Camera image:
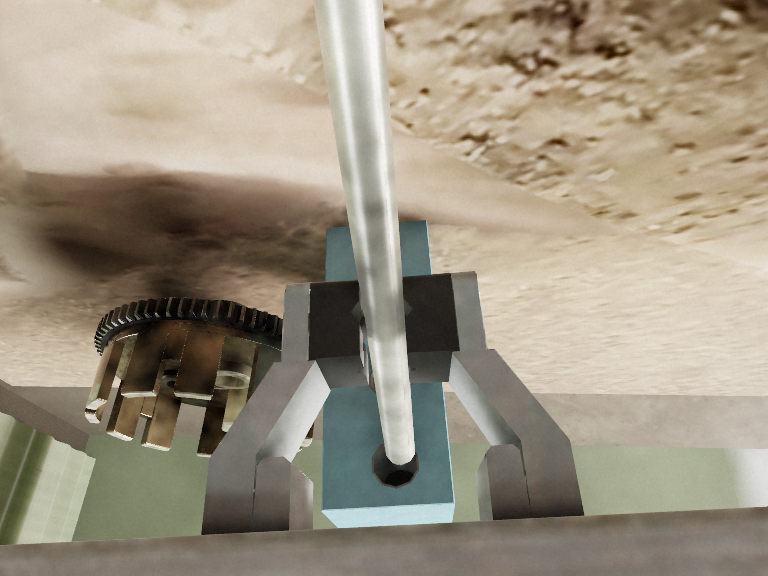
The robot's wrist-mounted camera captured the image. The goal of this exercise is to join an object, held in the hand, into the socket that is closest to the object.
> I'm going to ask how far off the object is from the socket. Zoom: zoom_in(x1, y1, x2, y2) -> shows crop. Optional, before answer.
zoom_in(340, 390, 470, 520)
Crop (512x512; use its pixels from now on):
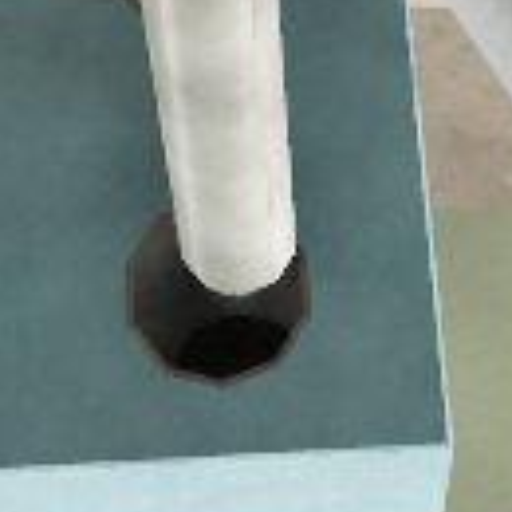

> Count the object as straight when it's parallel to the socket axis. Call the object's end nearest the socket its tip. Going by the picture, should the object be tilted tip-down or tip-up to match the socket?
tip-up
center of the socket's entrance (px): (217, 290)
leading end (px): (238, 238)
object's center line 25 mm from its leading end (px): (219, 75)
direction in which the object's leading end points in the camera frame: [0.07, 0.66, 0.75]
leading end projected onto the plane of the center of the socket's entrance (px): (248, 289)
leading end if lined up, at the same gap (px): (204, 238)
